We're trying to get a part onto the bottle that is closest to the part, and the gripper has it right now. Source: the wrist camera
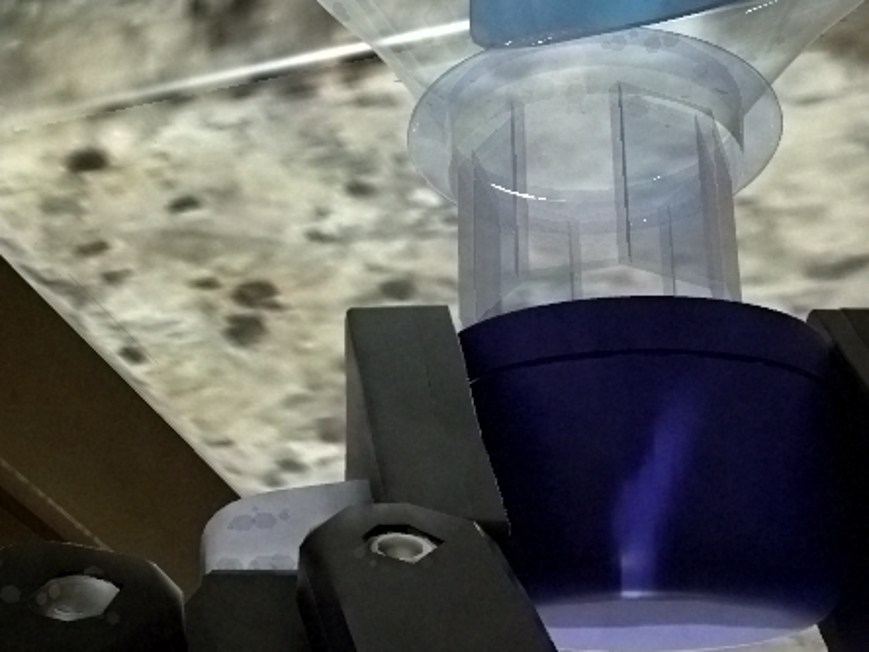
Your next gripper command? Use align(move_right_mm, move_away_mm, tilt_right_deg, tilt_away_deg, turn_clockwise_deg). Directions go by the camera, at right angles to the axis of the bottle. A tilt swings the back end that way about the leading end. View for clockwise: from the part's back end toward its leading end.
align(-2.0, 14.3, 0, -10, 0)
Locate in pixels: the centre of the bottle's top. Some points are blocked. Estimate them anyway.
[601, 326]
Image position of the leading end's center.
[628, 355]
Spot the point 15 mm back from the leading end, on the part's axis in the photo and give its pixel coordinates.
[638, 550]
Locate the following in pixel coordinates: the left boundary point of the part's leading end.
[435, 362]
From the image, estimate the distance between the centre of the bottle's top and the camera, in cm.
18.5 cm
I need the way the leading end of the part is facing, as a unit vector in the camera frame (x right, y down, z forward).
[0.03, -0.93, 0.36]
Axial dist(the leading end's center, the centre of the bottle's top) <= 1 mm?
no
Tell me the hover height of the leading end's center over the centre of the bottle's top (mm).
10.2
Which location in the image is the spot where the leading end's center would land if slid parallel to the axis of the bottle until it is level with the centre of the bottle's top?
[621, 240]
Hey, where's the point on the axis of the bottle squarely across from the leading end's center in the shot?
[607, 436]
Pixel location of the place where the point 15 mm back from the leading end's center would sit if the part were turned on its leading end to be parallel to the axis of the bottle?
[638, 539]
